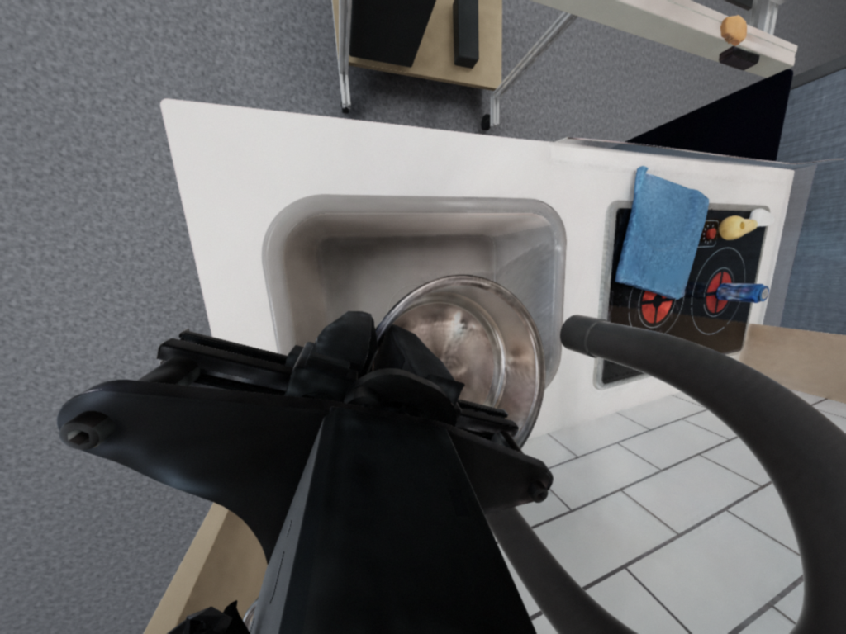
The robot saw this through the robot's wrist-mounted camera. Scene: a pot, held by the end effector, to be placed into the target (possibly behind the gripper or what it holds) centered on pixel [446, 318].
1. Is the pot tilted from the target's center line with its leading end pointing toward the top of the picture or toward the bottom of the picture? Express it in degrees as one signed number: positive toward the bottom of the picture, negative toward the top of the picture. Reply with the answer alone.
9
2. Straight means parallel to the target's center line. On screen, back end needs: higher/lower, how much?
Lower, 9°
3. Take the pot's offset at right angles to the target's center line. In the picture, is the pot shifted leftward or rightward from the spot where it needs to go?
It's shifted leftward.
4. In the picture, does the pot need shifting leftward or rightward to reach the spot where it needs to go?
It needs shifting rightward.
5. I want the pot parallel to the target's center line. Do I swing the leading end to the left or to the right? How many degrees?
Right, 5°
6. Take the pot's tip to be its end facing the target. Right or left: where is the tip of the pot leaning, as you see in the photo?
left
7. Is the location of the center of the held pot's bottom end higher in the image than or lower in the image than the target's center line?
Lower
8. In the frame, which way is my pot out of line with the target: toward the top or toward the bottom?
bottom
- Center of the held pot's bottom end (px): (438,369)
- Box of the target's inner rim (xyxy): [270, 207, 561, 446]
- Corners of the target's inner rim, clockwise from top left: (270,207), (561,211), (553,386), (309,446)
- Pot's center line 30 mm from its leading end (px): (468,382)
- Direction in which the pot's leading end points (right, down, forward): [-0.40, -0.01, 0.92]
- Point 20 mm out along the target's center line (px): (457,323)
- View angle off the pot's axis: 29°
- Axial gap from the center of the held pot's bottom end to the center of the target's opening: 0.0579 m
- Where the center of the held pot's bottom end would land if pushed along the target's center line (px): (410,342)
